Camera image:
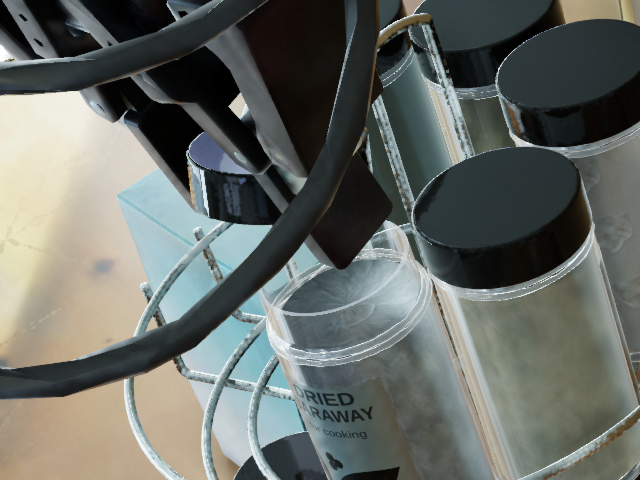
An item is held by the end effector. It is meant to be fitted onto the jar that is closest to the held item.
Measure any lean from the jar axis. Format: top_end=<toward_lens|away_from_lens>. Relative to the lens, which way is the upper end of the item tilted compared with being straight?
top_end=away_from_lens

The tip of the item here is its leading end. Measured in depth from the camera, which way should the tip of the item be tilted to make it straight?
Away from the camera

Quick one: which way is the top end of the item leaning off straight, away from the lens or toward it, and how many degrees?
Away from the lens, 9°

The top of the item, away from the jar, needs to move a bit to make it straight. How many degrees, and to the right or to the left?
13° to the left

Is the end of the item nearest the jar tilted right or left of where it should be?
left

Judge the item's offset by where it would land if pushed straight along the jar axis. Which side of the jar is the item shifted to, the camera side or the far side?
The camera side, 5.4 mm.

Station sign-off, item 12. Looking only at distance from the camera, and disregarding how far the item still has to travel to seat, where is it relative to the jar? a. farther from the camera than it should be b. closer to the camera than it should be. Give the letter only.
b

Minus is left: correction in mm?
4.8 mm

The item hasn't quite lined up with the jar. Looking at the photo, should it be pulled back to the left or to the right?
It should be pulled back to the right.

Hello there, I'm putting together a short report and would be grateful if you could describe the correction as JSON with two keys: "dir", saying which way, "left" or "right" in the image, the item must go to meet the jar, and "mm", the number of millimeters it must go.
{"dir": "right", "mm": 4.8}
